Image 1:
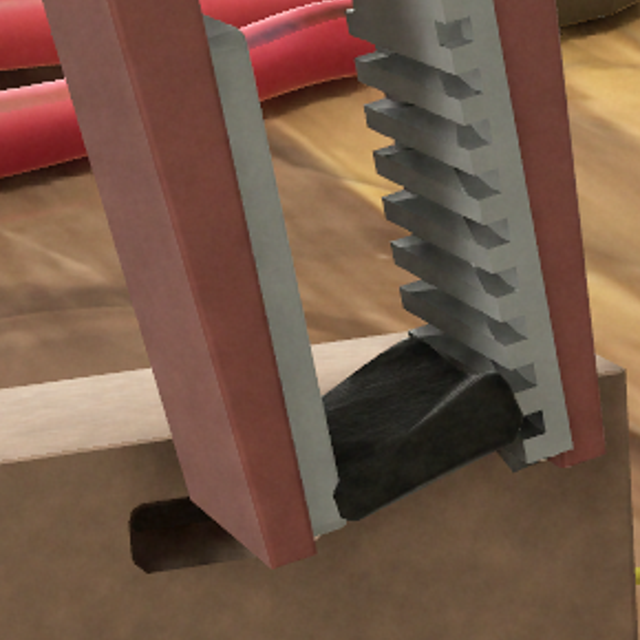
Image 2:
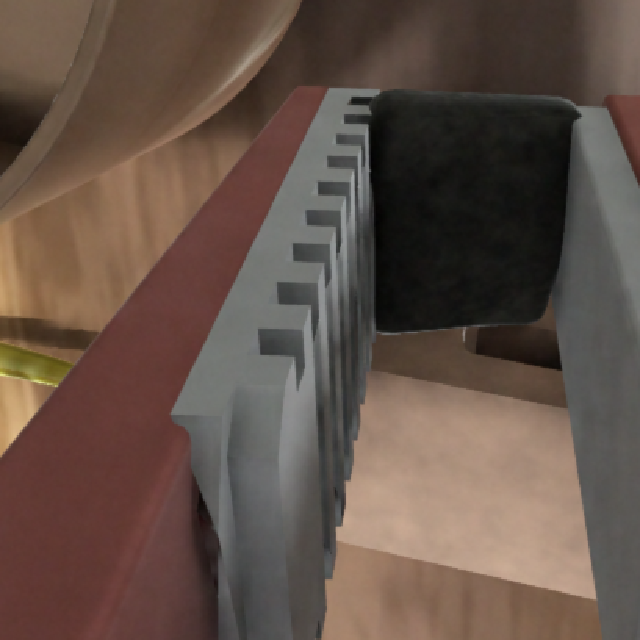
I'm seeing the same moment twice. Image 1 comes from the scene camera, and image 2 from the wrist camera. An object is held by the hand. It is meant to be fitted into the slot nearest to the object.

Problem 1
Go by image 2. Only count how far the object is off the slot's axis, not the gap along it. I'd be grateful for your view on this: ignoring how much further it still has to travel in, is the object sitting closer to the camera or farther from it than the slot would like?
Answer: closer
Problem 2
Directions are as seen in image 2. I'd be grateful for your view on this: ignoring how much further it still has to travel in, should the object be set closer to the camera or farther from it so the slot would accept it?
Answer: farther
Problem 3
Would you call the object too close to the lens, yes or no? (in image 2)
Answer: Yes
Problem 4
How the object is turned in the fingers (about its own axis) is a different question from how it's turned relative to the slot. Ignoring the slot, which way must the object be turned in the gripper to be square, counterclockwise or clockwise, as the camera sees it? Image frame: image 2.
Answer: It must be turned clockwise in the gripper.
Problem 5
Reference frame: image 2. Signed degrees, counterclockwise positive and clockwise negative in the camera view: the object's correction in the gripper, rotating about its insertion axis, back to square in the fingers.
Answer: -10.6°
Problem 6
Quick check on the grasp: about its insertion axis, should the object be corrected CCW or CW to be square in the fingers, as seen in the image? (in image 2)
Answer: CW
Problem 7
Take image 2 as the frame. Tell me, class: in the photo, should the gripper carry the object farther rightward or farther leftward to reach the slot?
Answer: It should carry it farther rightward.
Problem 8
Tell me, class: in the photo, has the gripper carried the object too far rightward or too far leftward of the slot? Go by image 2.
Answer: It has carried it too far leftward.
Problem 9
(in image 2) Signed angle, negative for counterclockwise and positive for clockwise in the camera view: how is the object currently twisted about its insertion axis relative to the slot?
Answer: -19.9°
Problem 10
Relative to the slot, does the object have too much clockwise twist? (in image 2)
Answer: No.
